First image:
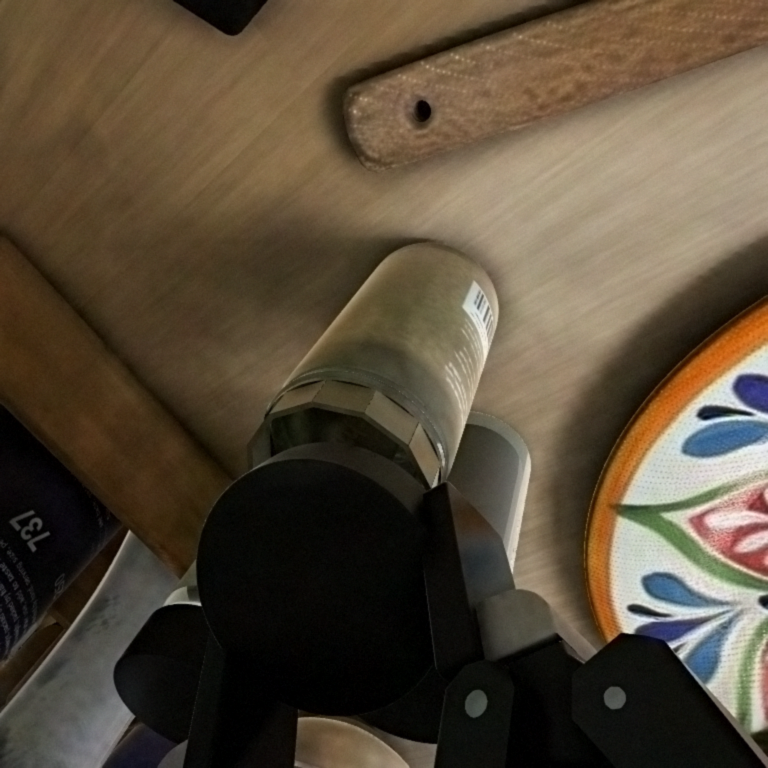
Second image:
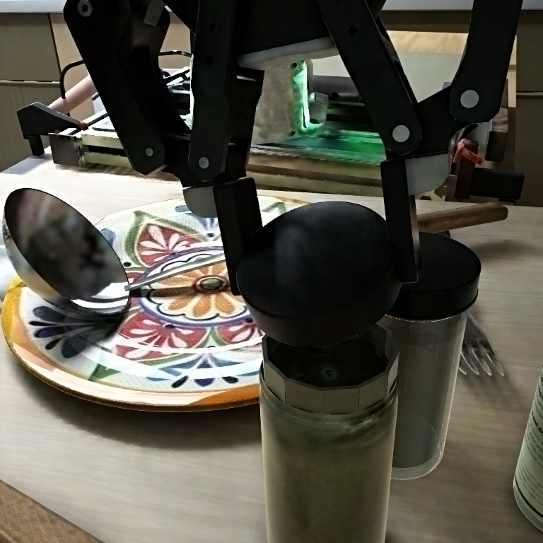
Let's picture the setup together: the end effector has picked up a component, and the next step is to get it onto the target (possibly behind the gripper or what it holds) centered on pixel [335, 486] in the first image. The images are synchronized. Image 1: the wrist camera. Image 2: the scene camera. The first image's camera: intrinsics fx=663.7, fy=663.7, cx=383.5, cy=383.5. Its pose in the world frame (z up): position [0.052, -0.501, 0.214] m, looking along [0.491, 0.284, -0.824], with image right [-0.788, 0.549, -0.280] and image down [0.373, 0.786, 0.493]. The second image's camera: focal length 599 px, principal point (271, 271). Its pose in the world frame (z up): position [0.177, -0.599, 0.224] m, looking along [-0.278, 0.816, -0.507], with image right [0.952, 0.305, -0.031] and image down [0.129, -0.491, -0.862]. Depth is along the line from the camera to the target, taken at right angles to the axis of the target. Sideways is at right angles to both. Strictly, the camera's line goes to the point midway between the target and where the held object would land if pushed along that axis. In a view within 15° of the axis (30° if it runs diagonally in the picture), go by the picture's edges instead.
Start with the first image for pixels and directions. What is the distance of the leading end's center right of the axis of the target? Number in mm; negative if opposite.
7.9

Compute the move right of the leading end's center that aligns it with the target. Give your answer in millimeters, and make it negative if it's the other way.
-7.9
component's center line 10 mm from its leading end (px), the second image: (315, 261)
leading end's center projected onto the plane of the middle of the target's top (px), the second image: (322, 330)

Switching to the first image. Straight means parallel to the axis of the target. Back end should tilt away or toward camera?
away

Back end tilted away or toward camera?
toward
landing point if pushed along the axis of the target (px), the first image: (365, 503)
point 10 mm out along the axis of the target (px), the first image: (319, 515)
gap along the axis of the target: 19.1 mm
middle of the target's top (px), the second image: (329, 344)
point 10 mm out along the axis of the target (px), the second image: (329, 319)
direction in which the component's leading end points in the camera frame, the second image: [0.30, 0.67, 0.68]
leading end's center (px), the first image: (337, 563)
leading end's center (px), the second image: (323, 282)
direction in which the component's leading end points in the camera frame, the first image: [0.29, -0.15, 0.95]

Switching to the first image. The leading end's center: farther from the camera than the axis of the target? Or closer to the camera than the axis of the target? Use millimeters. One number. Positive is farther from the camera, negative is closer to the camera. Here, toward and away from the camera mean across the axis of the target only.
0.5
